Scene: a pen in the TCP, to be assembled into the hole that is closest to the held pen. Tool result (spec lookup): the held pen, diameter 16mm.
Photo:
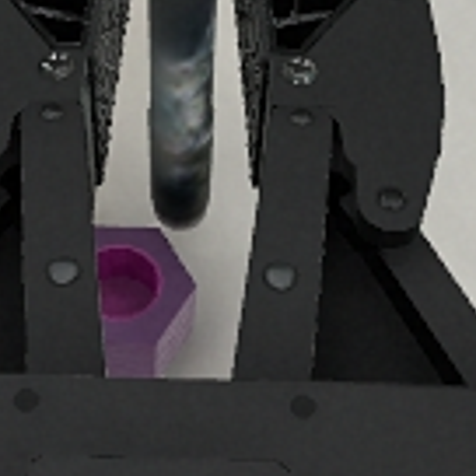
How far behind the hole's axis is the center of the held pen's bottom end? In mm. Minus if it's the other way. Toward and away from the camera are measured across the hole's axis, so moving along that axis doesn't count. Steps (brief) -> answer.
Bottom at (180, 210), hole at (118, 281)
Gap along the axis ≈ 5.0 mm
Pushed straight in, it lands at (179, 220)
Its miss has a component of 61.7 px away from the viewer
Scale that way ≈ 3.15 px/mm
Offset = 61.7 / 3.15 = 19.6 mm
Final answer: 19.6
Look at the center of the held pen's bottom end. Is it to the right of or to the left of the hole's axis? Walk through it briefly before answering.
Bottom at (180, 210), hole at (118, 281)
Gap along the axis ≈ 5.0 mm
Pushed straight in, it lands at (179, 220)
Its miss has a component of 60.8 px to the right
Scale that way ≈ 3.71 px/mm
Offset = 60.8 / 3.71 = 16.4 mm
Final answer: right
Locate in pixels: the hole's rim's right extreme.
(159, 282)
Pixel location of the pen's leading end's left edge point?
(153, 210)
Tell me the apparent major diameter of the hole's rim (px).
80 px
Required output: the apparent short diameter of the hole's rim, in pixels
69 px
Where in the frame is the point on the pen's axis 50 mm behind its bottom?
(181, 90)
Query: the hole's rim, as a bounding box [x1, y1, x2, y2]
[78, 248, 158, 317]
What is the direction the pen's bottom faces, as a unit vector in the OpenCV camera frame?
[0.00, 0.64, 0.77]
